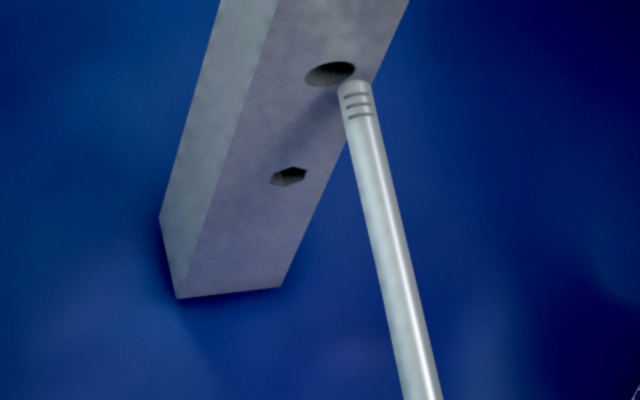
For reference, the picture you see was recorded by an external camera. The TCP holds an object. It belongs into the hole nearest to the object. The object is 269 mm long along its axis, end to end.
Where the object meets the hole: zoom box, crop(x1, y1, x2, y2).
crop(250, 20, 450, 220)
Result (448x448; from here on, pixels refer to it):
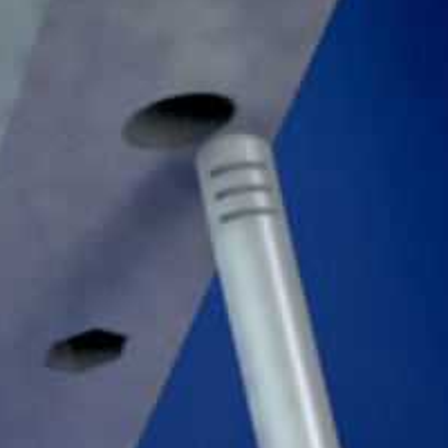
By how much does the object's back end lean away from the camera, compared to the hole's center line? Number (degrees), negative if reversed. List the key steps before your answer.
If it were straight, the object would be seen about 60° from end-on
It's seen about 65° from end-on
Its back end leans 65 - 60 = 5° away from the camera, so its leading end points toward the camera
So: 5
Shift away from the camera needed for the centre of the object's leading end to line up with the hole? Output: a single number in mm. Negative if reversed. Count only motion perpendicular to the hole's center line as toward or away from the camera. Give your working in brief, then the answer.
Leading end at (230, 144), hole at (180, 120)
Gap along the axis ≈ 3.0 mm
Pushed straight in, it lands at (223, 120)
Its miss has a component of 12.3 px away from the camera
Scale that way ≈ 4.85 px/mm
Offset = 12.3 / 4.85 = 2.5 mm
So: -2.5
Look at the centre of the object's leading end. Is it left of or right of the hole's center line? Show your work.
Leading end at (230, 144), hole at (180, 120)
Gap along the axis ≈ 3.0 mm
Pushed straight in, it lands at (223, 120)
Its miss has a component of 41.3 px right
Scale that way ≈ 9.65 px/mm
Offset = 41.3 / 9.65 = 4.3 mm
So: Right
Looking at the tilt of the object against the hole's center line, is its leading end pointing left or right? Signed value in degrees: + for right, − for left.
1
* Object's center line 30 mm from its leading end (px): (297, 407)
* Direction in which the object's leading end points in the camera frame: [-0.22, -0.91, 0.36]
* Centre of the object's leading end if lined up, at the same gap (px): (187, 144)
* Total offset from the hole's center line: 5.0 mm
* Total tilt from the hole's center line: 5°
